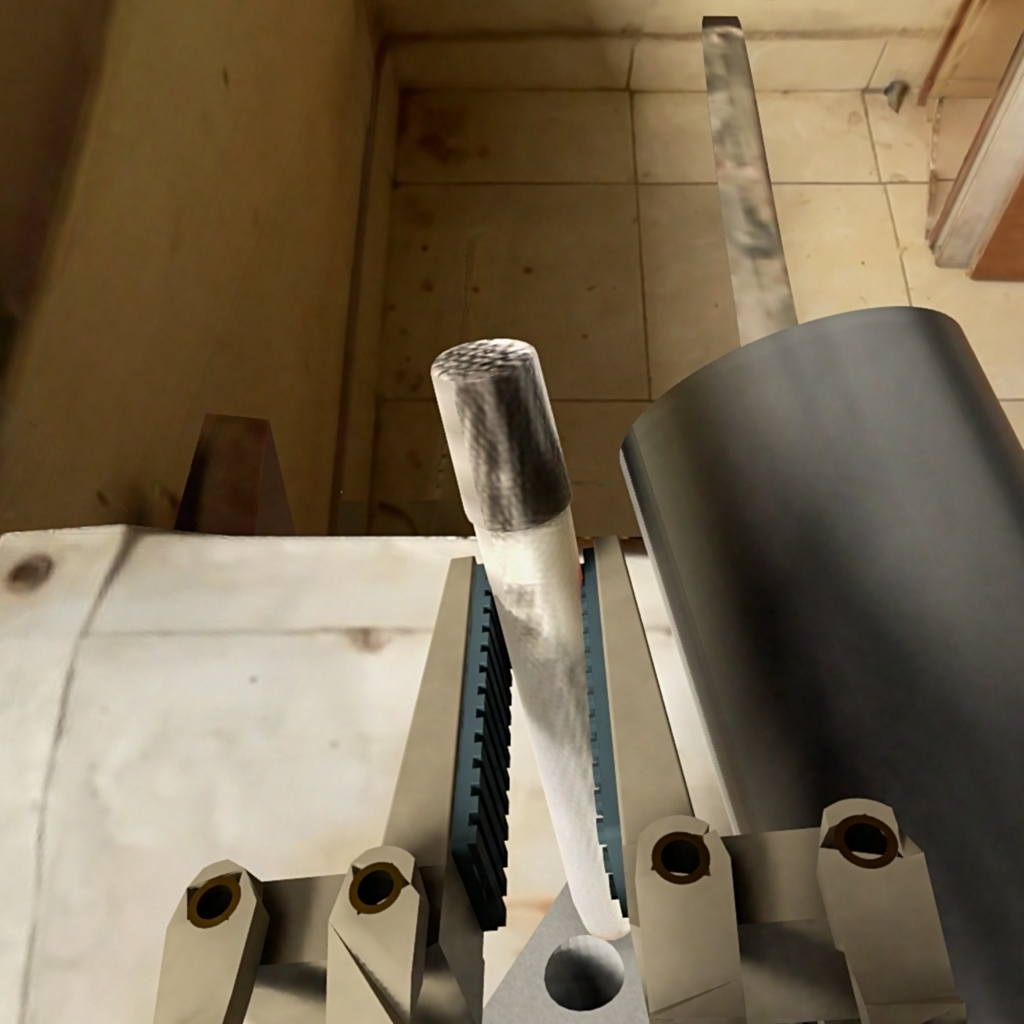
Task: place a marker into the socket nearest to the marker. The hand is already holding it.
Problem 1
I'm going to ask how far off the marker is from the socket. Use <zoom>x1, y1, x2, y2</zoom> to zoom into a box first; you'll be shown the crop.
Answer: <zoom>410, 550, 880, 1020</zoom>
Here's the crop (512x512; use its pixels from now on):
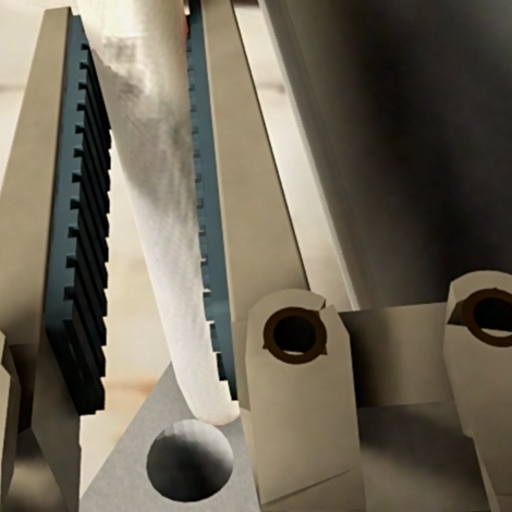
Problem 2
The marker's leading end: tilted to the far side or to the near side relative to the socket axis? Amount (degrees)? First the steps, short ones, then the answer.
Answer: If it were straight, the marker would be seen about 41° from end-on
It's seen about 31° from end-on
Its back end leans 41 - 31 = 10° to the near side, so its leading end points to the far side
Final answer: 10° to the far side
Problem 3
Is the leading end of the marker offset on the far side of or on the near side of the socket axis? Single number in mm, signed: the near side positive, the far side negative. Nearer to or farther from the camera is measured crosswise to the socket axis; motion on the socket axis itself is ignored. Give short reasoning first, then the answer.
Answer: Leading end at (217, 397), socket at (188, 459)
Gap along the axis ≈ 3.8 mm
Pushed straight in, it lands at (219, 410)
Its miss has a component of 43.3 px to the far side
Scale that way ≈ 4.24 px/mm
Offset = 43.3 / 4.24 = 10.2 mm
Final answer: -10.2
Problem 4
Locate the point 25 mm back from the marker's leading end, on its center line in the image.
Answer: (201, 325)
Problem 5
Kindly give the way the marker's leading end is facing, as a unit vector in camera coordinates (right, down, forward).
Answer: [0.19, 0.82, 0.54]
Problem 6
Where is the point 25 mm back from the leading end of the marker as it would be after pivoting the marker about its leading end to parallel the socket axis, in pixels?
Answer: (203, 307)
